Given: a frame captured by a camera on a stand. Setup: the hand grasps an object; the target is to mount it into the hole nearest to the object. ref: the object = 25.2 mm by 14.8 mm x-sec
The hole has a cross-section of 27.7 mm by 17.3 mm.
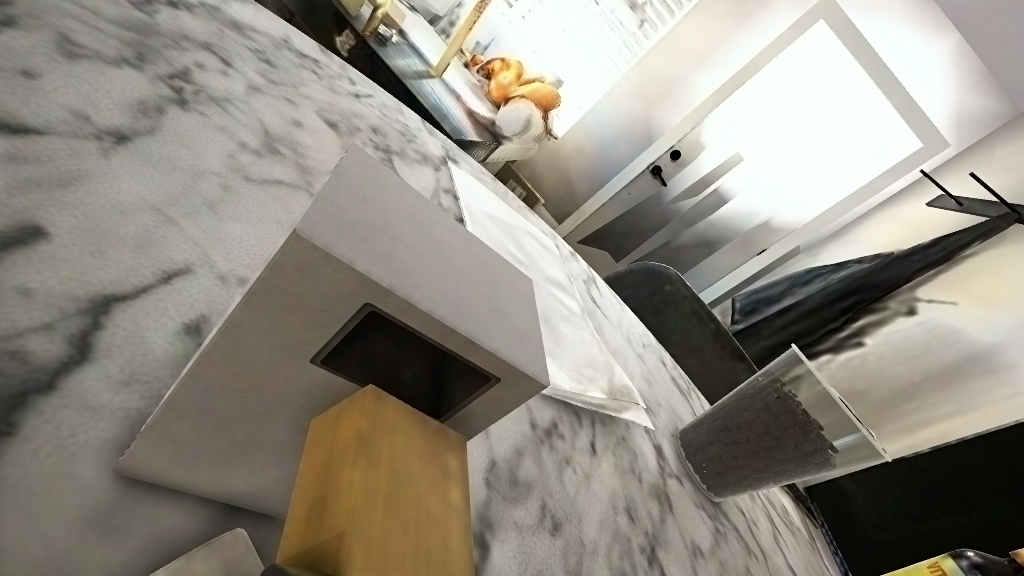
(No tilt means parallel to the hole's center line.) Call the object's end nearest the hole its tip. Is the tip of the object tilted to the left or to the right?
The tip is tilted to the left.
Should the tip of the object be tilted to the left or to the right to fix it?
The tip should be tilted to the right.
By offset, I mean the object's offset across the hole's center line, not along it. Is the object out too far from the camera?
Yes
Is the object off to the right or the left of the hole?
It's off to the left.
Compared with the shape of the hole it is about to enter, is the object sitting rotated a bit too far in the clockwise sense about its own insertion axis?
Yes
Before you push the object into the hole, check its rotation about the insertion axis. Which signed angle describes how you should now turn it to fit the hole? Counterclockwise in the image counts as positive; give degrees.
+10°
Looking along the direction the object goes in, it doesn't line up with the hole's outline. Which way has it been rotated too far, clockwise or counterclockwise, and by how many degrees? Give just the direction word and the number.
clockwise 10
